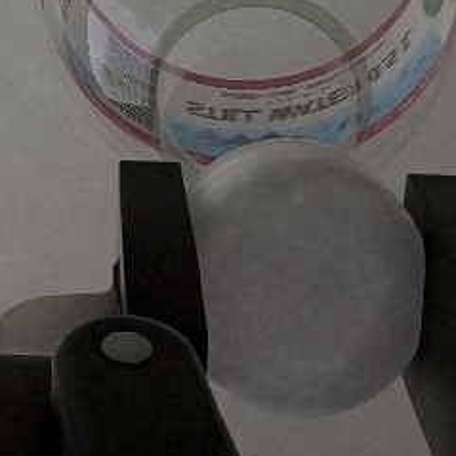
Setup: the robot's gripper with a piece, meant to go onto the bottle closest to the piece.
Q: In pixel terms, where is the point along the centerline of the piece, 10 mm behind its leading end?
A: (300, 289)

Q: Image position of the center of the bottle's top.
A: (257, 136)

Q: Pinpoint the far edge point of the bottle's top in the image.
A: (264, 225)

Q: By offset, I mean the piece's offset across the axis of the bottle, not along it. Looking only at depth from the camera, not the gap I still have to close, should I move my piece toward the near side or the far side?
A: Toward the near side.

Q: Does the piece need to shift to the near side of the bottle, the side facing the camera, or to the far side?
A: near

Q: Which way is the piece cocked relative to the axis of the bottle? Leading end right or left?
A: Left

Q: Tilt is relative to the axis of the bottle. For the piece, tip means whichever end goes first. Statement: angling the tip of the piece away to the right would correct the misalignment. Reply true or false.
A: true

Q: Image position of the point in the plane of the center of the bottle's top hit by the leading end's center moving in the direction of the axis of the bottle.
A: (284, 237)

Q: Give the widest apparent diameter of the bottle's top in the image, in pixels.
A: 198 px

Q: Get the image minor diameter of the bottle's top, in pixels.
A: 180 px

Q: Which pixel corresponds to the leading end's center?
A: (286, 263)

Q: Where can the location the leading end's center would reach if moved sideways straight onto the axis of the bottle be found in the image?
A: (259, 159)

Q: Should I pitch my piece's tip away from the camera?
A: No.

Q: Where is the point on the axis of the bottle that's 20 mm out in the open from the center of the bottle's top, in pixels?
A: (262, 220)

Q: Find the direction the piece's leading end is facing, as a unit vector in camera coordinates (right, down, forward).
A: [0.02, -0.02, 1.00]

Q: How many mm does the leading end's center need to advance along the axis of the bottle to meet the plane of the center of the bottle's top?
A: 5.9 mm
